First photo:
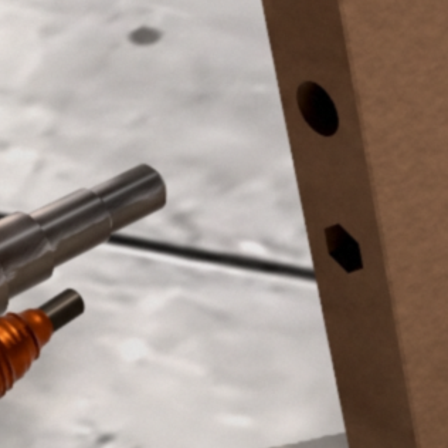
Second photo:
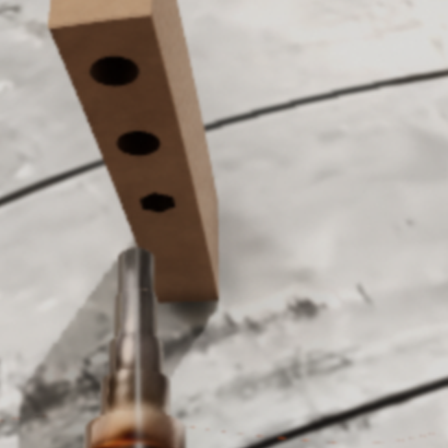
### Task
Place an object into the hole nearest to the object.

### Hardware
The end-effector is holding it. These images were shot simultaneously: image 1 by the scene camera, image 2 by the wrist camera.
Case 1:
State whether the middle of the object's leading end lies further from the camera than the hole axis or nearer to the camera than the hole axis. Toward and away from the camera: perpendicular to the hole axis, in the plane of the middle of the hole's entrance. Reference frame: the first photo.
Nearer
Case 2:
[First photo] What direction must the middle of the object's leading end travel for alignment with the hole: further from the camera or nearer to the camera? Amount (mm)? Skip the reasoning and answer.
Further, 2 mm
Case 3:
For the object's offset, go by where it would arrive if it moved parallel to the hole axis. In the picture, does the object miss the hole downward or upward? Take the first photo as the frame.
It misses upward in the picture.
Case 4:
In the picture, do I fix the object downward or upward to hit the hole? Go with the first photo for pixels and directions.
Fix it downward in the picture.
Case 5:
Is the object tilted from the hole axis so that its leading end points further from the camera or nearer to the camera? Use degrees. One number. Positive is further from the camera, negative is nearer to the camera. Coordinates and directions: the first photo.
4
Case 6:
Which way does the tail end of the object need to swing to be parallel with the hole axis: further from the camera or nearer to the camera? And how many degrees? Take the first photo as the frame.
Further, 4°
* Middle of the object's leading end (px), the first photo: (154, 184)
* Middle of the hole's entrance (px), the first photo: (317, 108)
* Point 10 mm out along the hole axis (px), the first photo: (258, 143)
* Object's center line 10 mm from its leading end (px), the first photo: (86, 218)
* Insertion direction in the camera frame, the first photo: [0.71, -0.40, 0.58]
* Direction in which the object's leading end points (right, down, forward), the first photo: [0.70, -0.33, 0.63]
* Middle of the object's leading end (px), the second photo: (136, 254)
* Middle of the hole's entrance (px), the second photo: (138, 143)
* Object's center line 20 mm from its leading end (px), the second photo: (135, 357)
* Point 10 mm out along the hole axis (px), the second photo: (137, 186)
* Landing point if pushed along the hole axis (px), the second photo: (138, 135)
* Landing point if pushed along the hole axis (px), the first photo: (316, 92)
